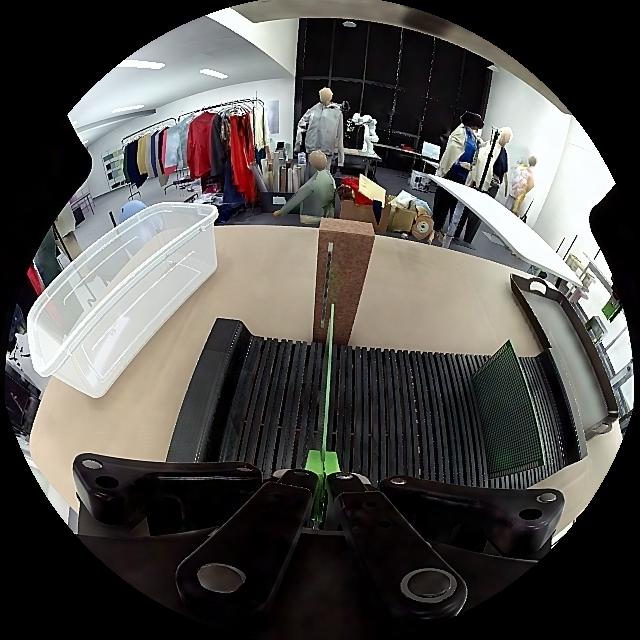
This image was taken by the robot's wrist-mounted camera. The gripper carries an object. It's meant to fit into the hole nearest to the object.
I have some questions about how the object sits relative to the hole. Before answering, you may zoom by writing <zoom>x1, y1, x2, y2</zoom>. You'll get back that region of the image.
<zoom>180, 180, 480, 480</zoom>
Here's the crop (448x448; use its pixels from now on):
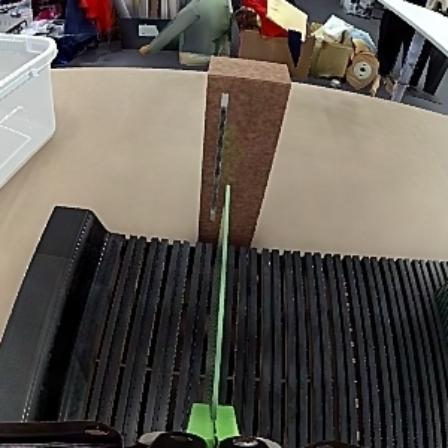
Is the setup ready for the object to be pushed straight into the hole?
No. Tilt the object's back end 3° away from the camera, pivoting on its leading end. Move the object 4.7 mm left and 22.2 mm toward the camera. Then guide it straight in.
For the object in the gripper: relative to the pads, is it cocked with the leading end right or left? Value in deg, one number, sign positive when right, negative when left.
-1
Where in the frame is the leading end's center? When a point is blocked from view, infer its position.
(220, 238)
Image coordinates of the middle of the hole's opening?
(217, 167)
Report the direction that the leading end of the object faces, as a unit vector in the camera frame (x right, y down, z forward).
[0.07, -0.72, 0.69]
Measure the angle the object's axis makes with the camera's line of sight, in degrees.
51
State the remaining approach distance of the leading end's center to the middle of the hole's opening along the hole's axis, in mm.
33.2 mm
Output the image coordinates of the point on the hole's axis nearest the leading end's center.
(213, 211)
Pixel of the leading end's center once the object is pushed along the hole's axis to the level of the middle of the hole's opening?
(223, 194)
